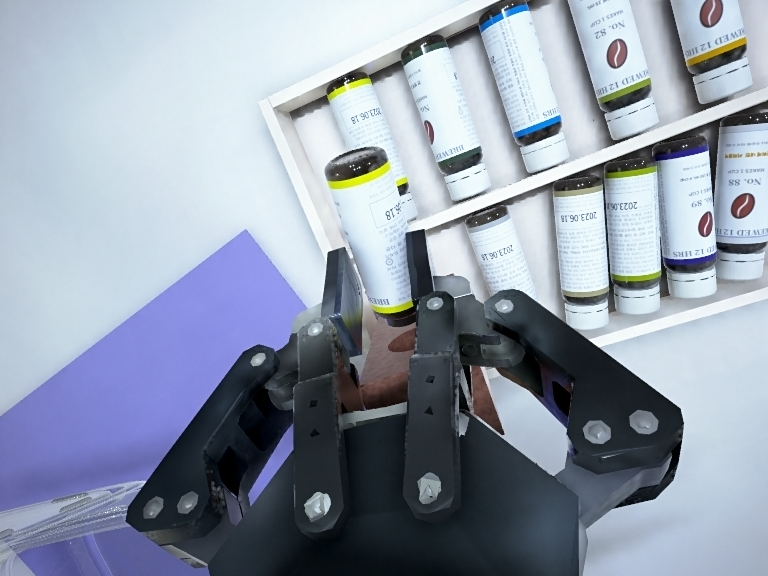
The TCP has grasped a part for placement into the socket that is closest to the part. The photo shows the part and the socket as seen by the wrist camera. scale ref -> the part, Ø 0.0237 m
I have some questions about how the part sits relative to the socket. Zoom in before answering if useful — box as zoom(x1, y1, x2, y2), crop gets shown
zoom(210, 100, 560, 450)
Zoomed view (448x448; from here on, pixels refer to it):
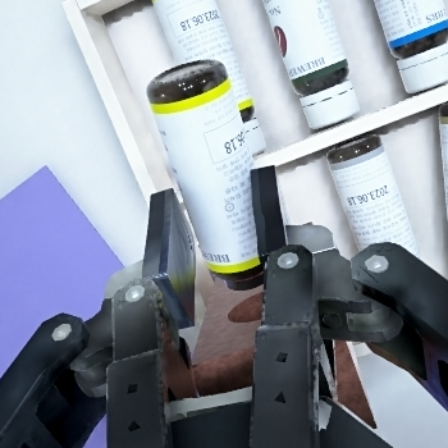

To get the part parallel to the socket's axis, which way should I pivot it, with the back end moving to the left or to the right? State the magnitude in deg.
3° left

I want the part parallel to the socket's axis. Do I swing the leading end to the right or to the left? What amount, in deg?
3° right

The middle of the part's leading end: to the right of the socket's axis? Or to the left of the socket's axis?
Left

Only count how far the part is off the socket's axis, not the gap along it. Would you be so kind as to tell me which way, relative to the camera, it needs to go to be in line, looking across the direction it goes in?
Toward the camera

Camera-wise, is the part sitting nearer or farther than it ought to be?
farther

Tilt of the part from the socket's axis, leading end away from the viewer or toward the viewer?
Away

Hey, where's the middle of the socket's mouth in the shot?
(266,303)

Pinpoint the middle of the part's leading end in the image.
(248,276)

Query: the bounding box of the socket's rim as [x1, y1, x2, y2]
[227, 284, 305, 322]

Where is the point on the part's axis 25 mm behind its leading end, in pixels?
(227,209)

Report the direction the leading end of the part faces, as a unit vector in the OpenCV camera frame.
[0.28, 0.84, 0.46]

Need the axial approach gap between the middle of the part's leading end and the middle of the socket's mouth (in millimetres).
8.7

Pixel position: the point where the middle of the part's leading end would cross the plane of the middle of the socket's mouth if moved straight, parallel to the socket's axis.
(258,300)

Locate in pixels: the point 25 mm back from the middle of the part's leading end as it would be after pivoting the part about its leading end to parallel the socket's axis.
(221,205)

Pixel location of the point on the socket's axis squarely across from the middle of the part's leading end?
(256,278)
